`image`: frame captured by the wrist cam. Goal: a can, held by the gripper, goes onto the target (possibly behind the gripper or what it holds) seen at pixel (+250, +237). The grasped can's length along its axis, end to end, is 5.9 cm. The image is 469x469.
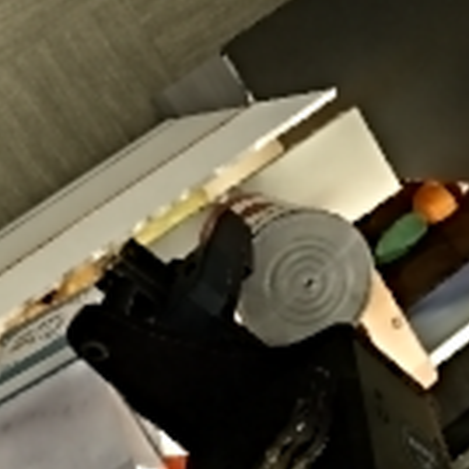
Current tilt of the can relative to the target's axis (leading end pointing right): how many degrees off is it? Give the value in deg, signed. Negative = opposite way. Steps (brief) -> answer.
Leading end at (250, 246)
50 mm back along its center line: (294, 276)
If it were straight, that would be at (293, 278)
The difference has a component of 1.7 px right
At about 3.15 px/mm, that's 1.7 / 3.15 = 0.5 mm
Its rear end leans asin(0.5 / 50) = 1° that way, so its leading end points left
=> -1
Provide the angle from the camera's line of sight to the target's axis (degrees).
18 degrees
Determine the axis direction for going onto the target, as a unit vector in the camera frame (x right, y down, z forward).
[-0.25, -0.14, 0.96]
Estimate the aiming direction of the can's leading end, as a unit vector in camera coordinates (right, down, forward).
[-0.26, -0.12, 0.96]
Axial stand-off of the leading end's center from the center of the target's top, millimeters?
Unclear from this far: about 0 to 15 mm. A closer look would settle it.
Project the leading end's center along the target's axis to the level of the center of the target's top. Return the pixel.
(250, 245)
